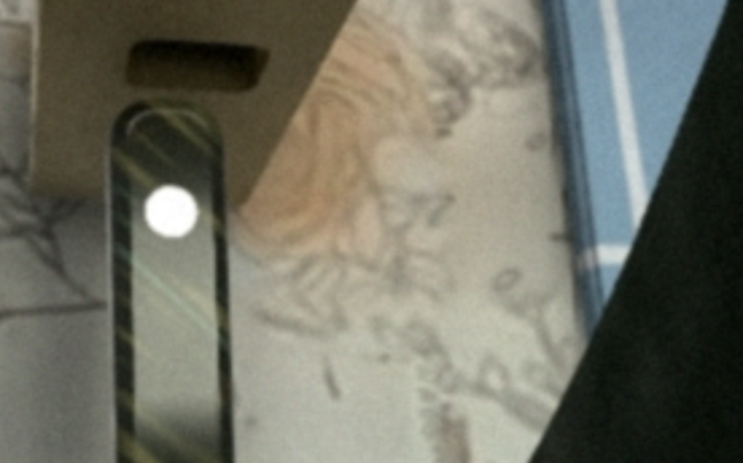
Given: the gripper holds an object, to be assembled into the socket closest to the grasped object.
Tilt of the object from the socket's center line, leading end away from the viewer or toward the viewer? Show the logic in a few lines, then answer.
Leading end at (163, 108)
30 mm back along its center line: (170, 380)
If it were straight, that would be at (167, 377)
The difference has a component of 4.1 px away from the viewer
At about 2.08 px/mm, that's 4.1 / 2.08 = 2.0 mm
Its rear end leans asin(2.0 / 30) = 4° that way, so its leading end points toward the viewer
=> toward

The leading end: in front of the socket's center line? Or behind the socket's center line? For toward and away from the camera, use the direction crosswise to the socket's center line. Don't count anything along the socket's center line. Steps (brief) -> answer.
Leading end at (163, 108), socket at (195, 67)
Gap along the axis ≈ 3.5 mm
Pushed straight in, it lands at (162, 79)
Its miss has a component of 11.4 px away from the viewer
Scale that way ≈ 4.36 px/mm
Offset = 11.4 / 4.36 = 2.6 mm
=> behind
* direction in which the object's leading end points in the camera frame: [-0.03, -0.98, 0.20]
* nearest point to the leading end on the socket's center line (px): (196, 96)
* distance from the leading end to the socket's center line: 4.5 mm
